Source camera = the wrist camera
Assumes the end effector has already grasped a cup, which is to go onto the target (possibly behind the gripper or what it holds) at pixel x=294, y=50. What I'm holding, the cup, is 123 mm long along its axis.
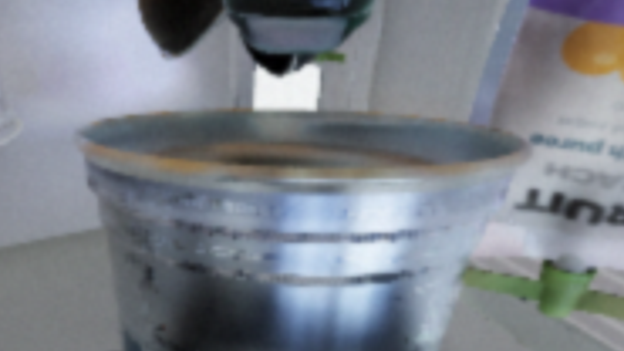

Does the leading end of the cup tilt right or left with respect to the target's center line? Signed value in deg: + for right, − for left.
0
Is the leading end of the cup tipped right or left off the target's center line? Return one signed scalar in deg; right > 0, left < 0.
0
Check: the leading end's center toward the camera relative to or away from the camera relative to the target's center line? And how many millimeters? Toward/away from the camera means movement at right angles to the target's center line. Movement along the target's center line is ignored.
Hard to tell from this view: somewhere between 6.0 mm toward and 8.0 mm away. A closer look or another angle would help.
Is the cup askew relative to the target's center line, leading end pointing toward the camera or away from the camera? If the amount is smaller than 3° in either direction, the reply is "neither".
Away
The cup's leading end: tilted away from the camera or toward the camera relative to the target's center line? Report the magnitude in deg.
Away, 11°
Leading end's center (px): (285, 127)
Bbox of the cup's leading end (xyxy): [73, 107, 534, 169]
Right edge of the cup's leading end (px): (519, 134)
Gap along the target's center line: 16.6 mm
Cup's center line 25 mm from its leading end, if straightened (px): (277, 225)
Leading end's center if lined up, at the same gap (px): (287, 127)
